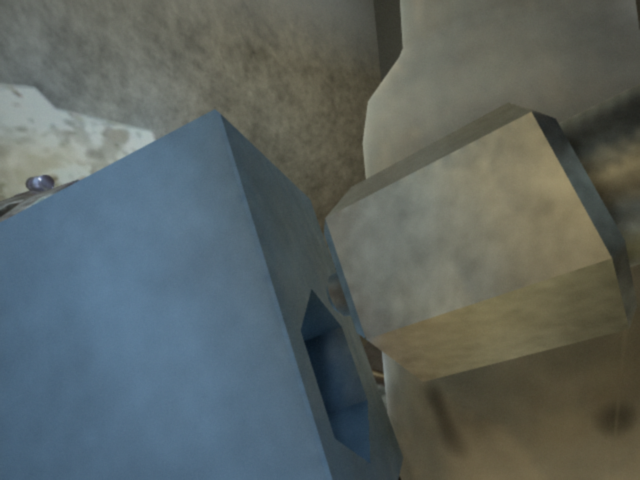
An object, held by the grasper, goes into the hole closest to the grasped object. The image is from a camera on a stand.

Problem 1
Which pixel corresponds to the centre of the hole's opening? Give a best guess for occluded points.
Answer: (339, 370)

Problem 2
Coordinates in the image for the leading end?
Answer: (335, 296)

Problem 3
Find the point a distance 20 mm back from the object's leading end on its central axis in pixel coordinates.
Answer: (440, 254)

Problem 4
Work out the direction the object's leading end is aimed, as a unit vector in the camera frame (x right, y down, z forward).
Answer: [-0.81, 0.40, 0.43]

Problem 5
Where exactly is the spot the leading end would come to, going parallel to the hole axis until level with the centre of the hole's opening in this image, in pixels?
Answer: (298, 311)

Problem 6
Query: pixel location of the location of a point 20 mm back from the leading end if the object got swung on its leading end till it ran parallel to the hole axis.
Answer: (442, 255)

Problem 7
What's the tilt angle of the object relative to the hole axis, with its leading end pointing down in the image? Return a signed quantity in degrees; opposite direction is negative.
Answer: -0.9

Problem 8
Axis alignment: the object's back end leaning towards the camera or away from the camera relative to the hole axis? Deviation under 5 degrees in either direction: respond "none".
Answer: towards

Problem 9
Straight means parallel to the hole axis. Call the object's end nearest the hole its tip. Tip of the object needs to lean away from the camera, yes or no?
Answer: No

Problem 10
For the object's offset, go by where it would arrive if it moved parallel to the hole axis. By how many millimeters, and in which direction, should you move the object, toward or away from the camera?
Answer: 13.0 mm away from the camera

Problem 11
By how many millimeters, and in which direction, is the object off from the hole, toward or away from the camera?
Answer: 13.0 mm toward the camera
